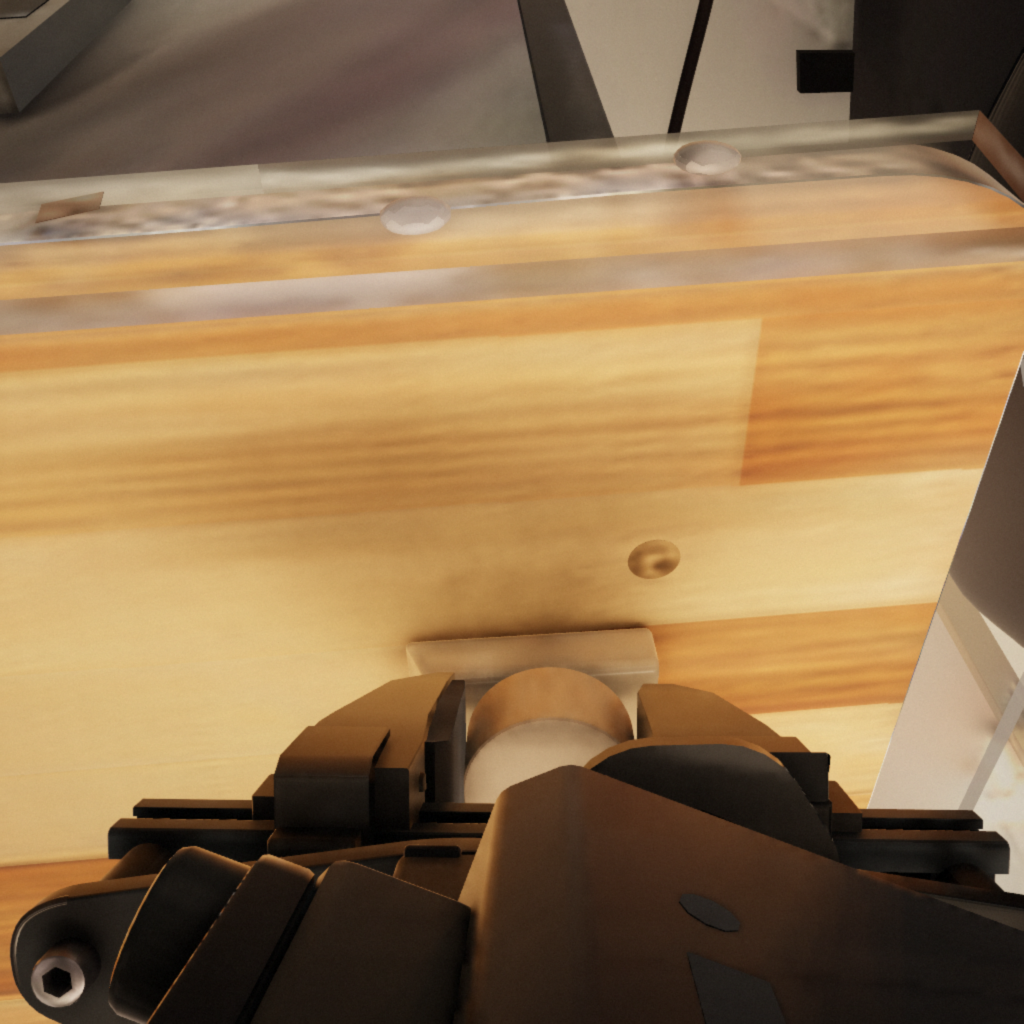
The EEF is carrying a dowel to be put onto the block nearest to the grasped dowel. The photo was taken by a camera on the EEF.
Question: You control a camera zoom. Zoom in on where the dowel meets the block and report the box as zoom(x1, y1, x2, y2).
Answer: zoom(330, 550, 770, 990)
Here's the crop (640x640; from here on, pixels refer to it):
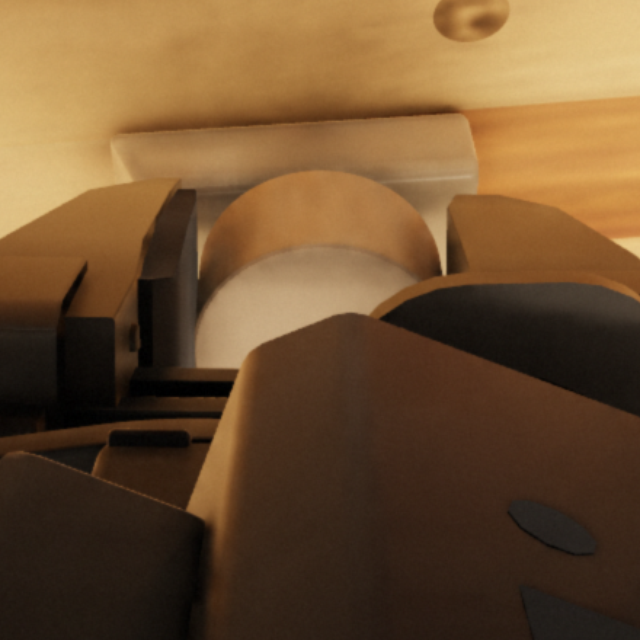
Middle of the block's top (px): [311, 239]
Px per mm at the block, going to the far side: 5.2
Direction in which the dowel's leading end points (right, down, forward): [0.02, -0.38, 0.92]
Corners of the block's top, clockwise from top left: [138, 194], [482, 171], [469, 280], [151, 303]
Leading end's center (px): [319, 271]
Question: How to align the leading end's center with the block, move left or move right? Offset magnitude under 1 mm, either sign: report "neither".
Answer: neither
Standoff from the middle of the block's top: 10.2 mm
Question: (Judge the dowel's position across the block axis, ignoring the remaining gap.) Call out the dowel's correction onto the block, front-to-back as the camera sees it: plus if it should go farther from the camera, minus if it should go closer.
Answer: +7.3 mm
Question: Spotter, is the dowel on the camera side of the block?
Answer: Yes
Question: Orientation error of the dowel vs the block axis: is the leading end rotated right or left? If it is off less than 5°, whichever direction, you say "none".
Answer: none
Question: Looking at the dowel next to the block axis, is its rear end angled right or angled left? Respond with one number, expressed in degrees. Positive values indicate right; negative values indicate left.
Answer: -3.0
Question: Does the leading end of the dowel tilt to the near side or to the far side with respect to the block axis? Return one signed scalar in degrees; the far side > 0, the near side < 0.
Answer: 17.9
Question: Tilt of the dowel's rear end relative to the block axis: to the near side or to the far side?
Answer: Near side
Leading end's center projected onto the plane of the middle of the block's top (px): [311, 200]
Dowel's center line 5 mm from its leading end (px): [320, 298]
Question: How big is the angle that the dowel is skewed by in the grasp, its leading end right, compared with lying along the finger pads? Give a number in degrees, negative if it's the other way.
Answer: -1.2
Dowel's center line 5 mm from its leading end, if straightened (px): [324, 308]
